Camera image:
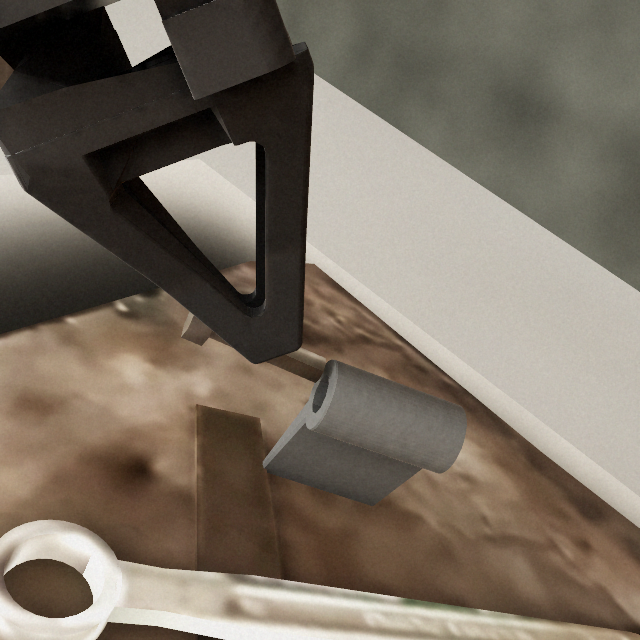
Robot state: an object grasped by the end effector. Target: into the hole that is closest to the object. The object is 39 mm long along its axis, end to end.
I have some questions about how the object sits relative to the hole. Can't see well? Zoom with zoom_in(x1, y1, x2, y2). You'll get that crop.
zoom_in(260, 290, 400, 430)
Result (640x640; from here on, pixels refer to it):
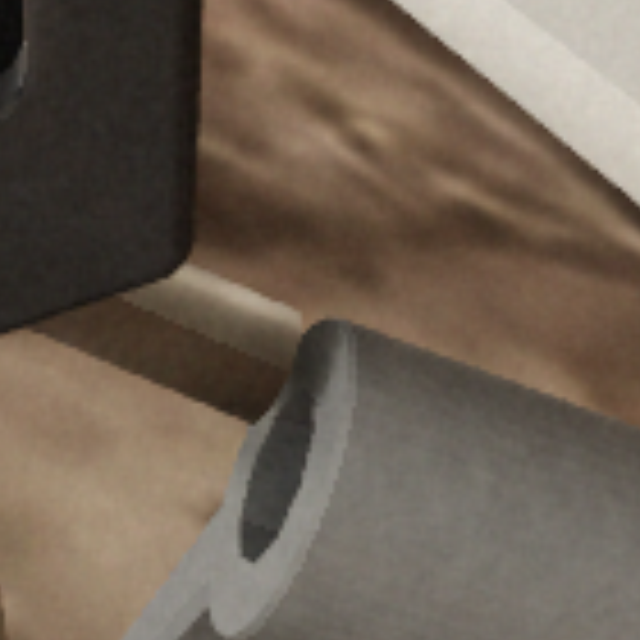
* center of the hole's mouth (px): (276, 475)
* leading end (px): (271, 367)
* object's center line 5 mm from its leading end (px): (200, 335)
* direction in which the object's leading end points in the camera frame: [0.88, 0.40, 0.27]
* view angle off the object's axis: 73°
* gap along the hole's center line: 2.8 mm
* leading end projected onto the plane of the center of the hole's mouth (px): (313, 382)
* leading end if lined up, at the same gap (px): (234, 460)
